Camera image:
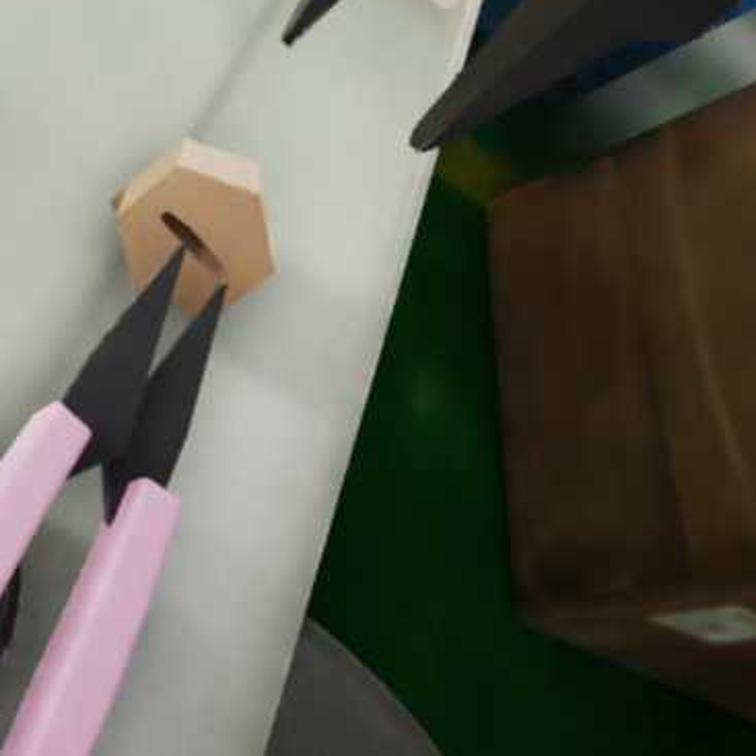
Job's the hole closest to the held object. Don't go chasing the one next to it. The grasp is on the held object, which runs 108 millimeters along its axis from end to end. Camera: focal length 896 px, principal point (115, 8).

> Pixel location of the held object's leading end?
(204, 262)

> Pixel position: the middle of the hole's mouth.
(194, 244)

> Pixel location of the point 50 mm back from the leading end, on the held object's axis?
(46, 576)

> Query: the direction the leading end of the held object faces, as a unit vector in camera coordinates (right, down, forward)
[0.45, -0.55, 0.71]

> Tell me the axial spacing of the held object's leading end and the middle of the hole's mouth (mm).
3 mm

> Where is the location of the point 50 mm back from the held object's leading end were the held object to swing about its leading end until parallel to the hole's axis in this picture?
(176, 478)

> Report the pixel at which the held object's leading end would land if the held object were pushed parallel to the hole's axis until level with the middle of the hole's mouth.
(205, 254)

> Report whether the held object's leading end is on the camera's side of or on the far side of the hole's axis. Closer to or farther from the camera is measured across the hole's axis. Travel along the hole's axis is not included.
far side

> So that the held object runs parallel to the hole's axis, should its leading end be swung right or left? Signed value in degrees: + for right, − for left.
-16

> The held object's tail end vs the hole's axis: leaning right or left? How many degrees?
left, 16°

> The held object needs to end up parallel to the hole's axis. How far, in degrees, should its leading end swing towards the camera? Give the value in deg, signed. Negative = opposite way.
-28

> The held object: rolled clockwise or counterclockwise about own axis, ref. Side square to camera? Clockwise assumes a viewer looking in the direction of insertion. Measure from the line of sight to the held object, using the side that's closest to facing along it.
clockwise
